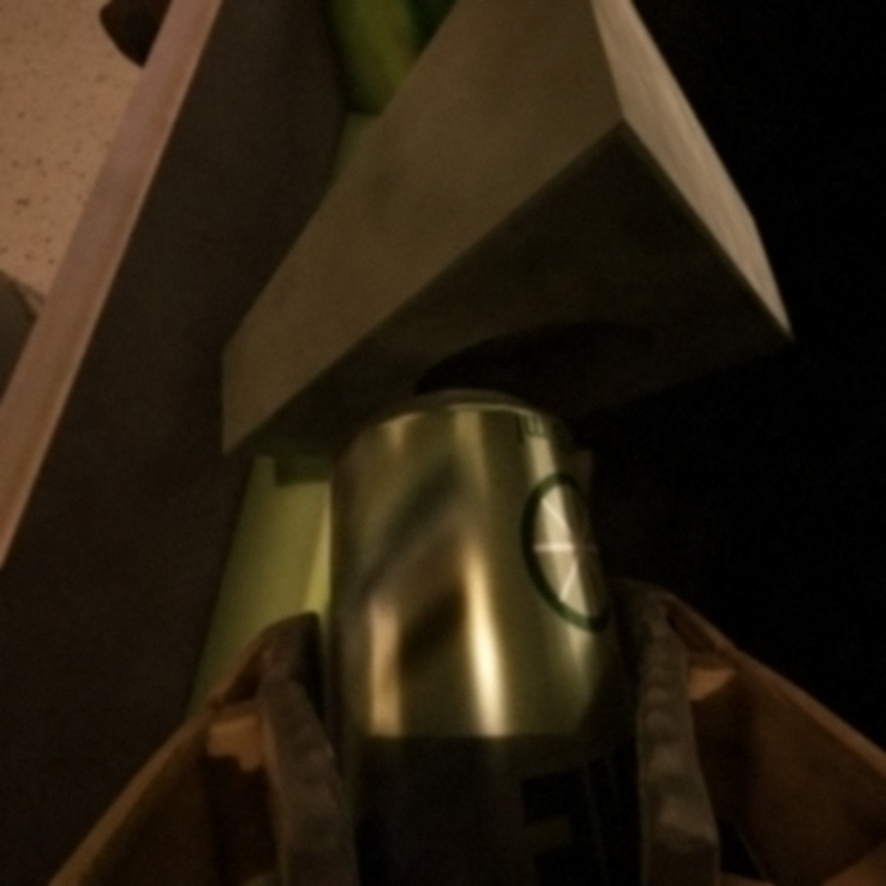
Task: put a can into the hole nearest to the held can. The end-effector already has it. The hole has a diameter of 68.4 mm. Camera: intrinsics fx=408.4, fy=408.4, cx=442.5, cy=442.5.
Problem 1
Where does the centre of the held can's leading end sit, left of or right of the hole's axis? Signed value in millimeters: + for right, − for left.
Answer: -25

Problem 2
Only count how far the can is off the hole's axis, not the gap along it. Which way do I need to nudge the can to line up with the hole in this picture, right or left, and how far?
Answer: Right, 25 mm

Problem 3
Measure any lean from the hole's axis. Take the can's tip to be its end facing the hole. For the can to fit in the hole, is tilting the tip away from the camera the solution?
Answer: No

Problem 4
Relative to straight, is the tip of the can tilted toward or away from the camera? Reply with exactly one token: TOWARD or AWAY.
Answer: AWAY
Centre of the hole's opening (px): (529, 382)
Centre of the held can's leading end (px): (448, 429)
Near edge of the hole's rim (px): (537, 326)
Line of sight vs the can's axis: 67 degrees
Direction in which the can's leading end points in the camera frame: [-0.10, -0.93, 0.36]
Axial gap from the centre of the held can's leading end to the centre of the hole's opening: 11 mm
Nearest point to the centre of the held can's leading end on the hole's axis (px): (536, 418)
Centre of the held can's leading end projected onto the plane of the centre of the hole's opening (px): (443, 393)
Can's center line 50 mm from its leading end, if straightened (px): (472, 614)
